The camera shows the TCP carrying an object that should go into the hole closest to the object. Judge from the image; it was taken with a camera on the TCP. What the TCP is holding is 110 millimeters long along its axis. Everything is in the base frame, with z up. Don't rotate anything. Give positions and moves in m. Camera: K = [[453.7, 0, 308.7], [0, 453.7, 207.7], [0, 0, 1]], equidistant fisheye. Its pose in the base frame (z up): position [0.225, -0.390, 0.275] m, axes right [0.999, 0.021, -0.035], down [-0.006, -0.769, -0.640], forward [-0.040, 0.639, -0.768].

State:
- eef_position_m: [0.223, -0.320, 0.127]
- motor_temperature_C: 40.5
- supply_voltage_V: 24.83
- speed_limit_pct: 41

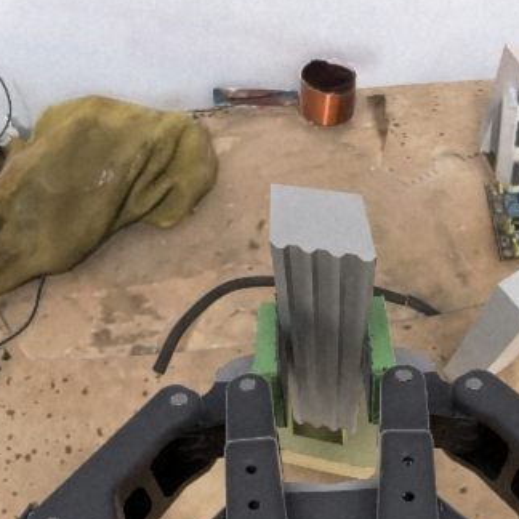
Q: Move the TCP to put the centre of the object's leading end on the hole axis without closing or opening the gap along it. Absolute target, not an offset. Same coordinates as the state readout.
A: [0.219, -0.320, 0.127]
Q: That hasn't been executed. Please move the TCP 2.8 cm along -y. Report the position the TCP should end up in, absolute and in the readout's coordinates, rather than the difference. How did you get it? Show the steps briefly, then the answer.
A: Now at [0.223, -0.320, 0.127]
Move by [0.000, -0.028, 0.000]
x: 0.223 + 0.000 = 0.223
y: -0.320 - 0.028 = -0.348
z: 0.127 + 0.000 = 0.127
Answer: [0.223, -0.348, 0.127]
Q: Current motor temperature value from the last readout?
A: 40.5 C
